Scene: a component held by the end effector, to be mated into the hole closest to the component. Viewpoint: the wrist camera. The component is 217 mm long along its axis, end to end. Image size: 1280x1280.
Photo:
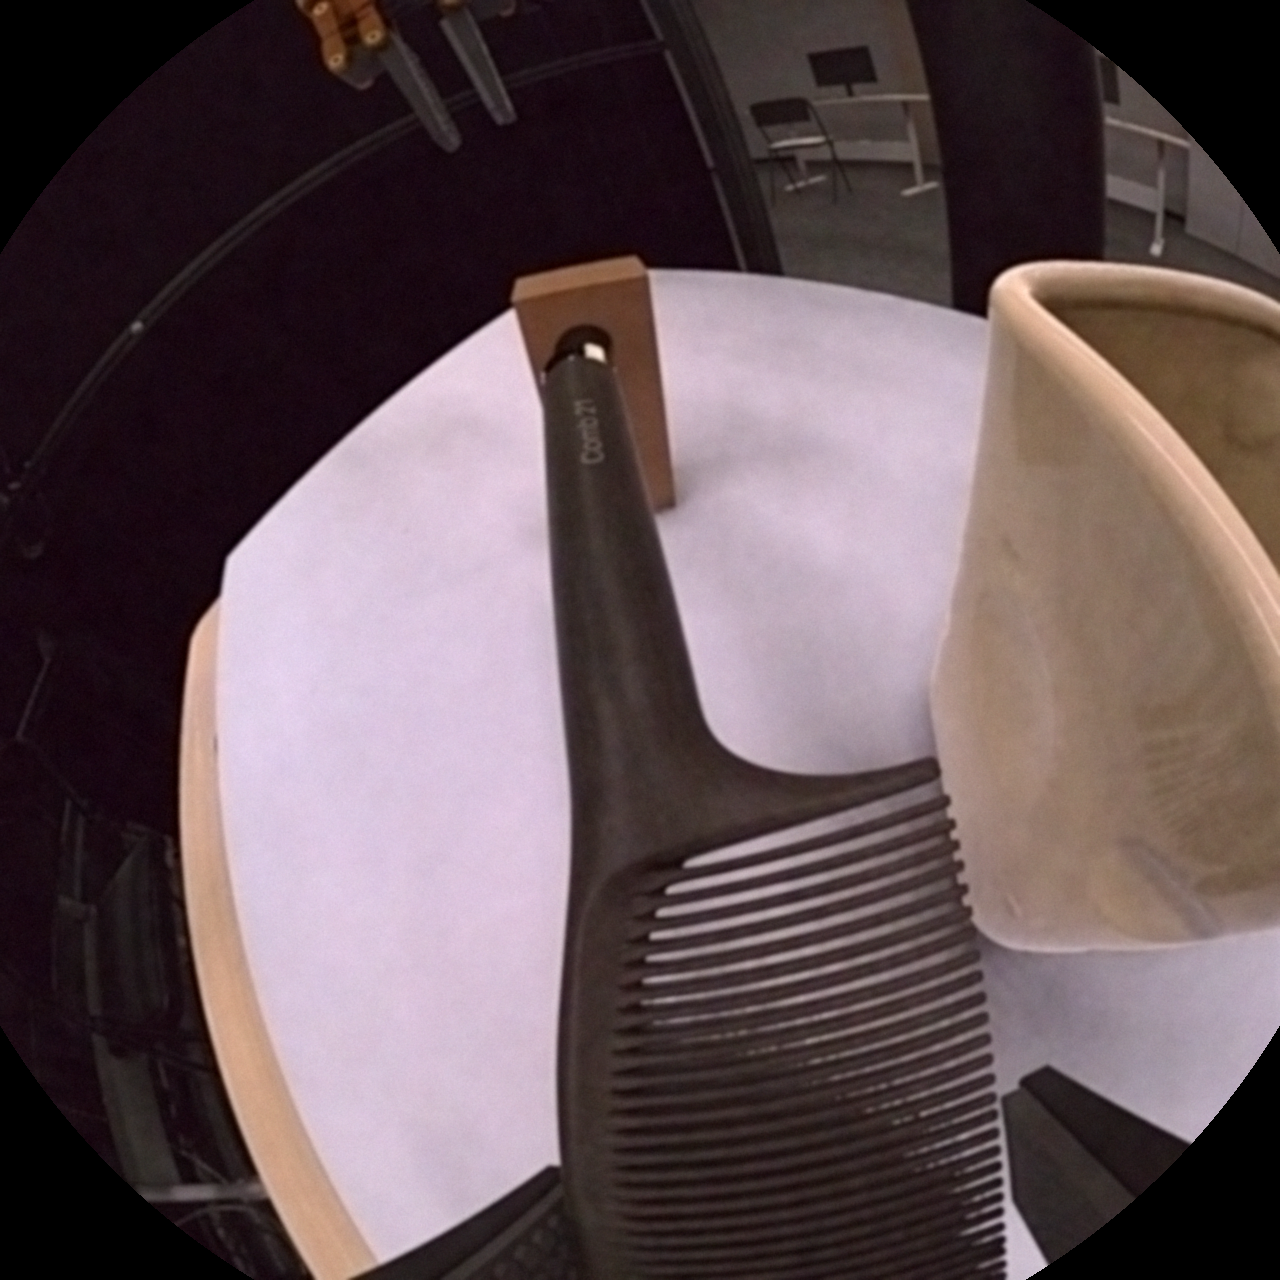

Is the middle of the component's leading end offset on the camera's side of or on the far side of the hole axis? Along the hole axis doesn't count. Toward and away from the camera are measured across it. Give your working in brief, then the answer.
Leading end at (578, 373), hole at (584, 351)
Gap along the axis ≈ 33.6 mm
Pushed straight in, it lands at (573, 332)
Its miss has a component of 20.5 px towards the camera
Scale that way ≈ 2.85 px/mm
Offset = 20.5 / 2.85 = 7.2 mm
=> camera's side
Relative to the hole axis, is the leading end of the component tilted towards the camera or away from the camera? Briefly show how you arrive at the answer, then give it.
If it were straight, the component would be seen about 23° from end-on
It's seen about 28° from end-on
Its back end leans 28 - 23 = 5° away from the camera, so its leading end points towards the camera
=> towards
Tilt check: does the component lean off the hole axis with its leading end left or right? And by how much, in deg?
0°
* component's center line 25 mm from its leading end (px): (586, 425)
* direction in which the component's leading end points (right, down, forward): [-0.16, -0.84, 0.52]
